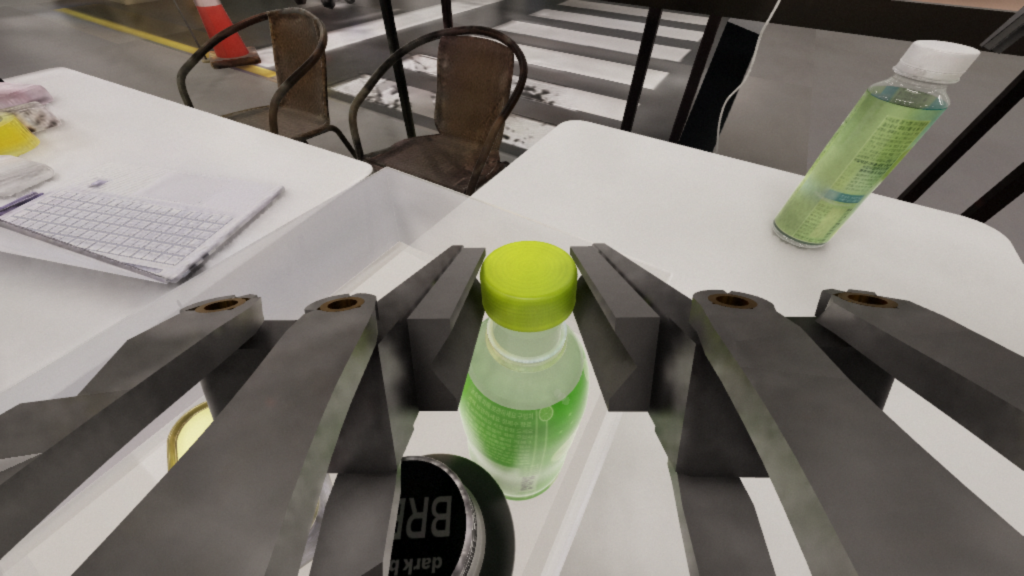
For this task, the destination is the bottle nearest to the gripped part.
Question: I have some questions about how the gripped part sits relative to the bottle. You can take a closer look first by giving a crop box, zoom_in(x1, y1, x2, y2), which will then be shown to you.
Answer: zoom_in(440, 220, 610, 390)
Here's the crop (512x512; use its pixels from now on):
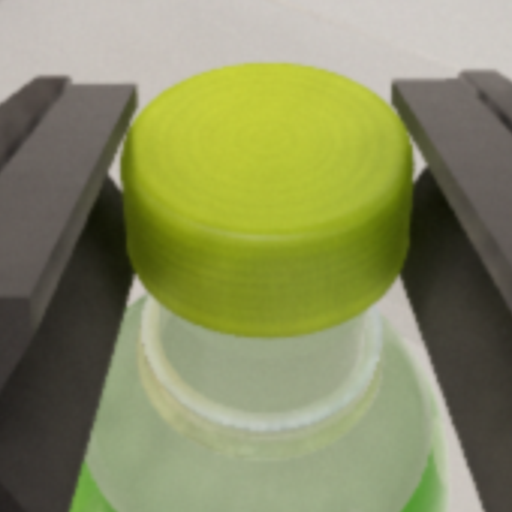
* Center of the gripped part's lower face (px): (266, 232)
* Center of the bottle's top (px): (266, 267)
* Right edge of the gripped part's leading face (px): (408, 237)
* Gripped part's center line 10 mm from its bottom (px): (266, 161)
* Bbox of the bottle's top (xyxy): [157, 188, 375, 357]
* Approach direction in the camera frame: [-0.02, 0.67, 0.74]
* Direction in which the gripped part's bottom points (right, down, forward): [0.04, 0.74, 0.67]
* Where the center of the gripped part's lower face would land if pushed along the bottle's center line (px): (262, 285)
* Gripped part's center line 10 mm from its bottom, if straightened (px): (271, 168)
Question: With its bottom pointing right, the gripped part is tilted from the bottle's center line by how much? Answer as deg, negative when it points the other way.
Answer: +3.6
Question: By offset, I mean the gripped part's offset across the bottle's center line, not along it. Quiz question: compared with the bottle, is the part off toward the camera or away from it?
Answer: Toward it
